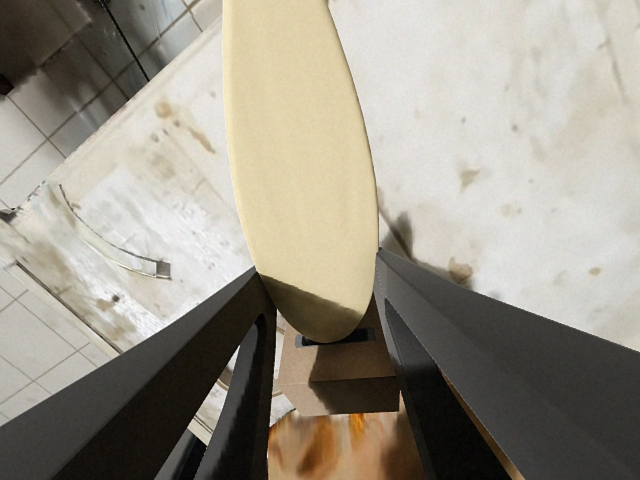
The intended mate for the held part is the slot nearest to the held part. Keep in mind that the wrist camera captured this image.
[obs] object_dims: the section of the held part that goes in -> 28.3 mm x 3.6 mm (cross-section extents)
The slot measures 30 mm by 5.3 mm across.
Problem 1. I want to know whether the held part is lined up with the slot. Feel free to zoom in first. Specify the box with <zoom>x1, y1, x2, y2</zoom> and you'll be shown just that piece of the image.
<zoom>170, 130, 490, 450</zoom>
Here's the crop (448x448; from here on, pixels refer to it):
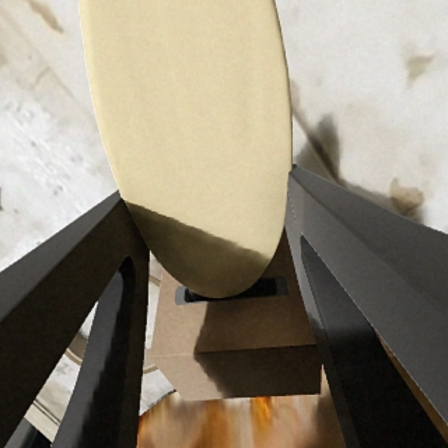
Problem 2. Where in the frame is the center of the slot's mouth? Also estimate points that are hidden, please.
x=229, y=290
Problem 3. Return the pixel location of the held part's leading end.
x=227, y=291
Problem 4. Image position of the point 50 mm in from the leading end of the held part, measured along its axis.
x=207, y=180
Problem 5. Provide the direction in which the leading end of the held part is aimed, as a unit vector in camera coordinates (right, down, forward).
[0.11, 0.72, 0.68]
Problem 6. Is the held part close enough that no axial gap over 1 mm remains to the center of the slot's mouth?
no
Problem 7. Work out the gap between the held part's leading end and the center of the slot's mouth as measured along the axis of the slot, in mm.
6.0 mm
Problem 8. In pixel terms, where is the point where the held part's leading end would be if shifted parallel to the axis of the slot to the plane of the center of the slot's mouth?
x=230, y=301
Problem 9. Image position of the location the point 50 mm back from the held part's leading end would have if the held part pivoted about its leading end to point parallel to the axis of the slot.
x=185, y=165
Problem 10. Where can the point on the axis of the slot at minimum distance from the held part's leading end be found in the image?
x=226, y=280
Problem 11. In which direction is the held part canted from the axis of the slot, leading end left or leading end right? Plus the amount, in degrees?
left, 4 deg
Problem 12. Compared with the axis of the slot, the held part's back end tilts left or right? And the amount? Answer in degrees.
right, 4 deg
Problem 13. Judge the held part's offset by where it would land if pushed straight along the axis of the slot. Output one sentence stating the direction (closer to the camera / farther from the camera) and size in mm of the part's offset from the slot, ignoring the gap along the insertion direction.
The part is 3.4 mm closer to the camera.
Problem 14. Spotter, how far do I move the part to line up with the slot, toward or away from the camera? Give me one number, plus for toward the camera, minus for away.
-3.4 mm
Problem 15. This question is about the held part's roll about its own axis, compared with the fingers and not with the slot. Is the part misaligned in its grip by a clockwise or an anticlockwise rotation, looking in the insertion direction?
Anticlockwise
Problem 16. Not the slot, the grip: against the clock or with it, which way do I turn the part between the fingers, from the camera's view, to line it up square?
with
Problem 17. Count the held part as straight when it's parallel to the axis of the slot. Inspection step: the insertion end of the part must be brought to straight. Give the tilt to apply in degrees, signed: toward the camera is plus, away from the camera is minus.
7°
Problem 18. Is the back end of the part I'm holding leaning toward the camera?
Yes.
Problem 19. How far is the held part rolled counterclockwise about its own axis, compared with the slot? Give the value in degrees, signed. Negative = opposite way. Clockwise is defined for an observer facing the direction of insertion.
9
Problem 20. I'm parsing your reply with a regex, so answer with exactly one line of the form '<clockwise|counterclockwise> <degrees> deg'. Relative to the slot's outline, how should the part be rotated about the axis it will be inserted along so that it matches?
clockwise 9 deg
